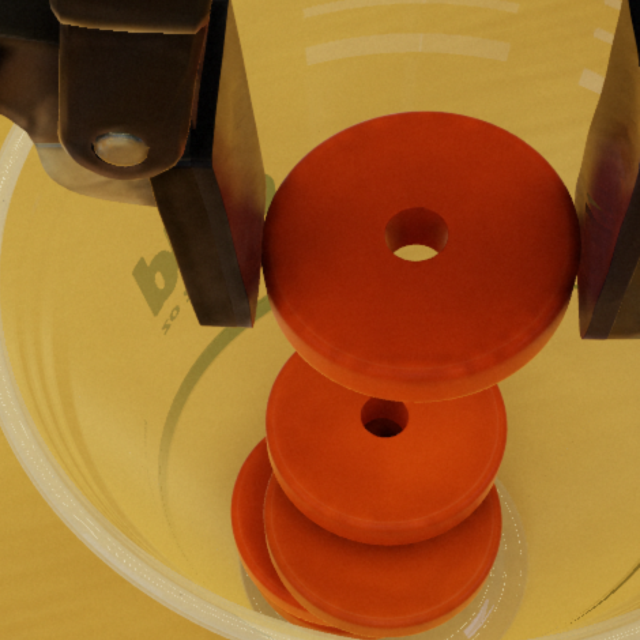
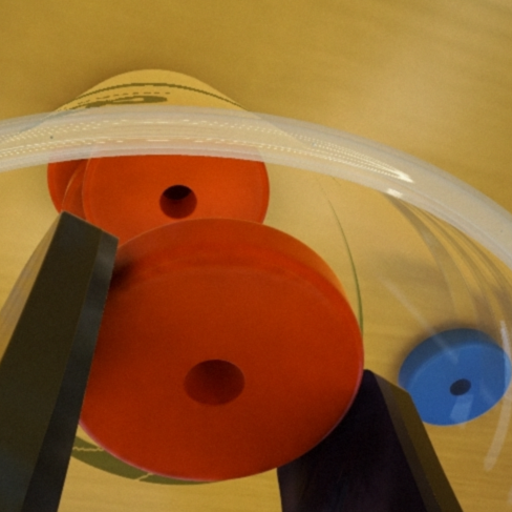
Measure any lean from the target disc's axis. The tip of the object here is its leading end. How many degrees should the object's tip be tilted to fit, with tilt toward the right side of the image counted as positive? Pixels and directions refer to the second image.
-4°
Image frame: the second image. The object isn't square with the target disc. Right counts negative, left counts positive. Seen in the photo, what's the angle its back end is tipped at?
4°
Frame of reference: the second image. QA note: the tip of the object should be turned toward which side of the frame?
Left
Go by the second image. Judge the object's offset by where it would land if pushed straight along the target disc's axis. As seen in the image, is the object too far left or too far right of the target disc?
Too far right
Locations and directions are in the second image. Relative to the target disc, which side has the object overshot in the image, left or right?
Right
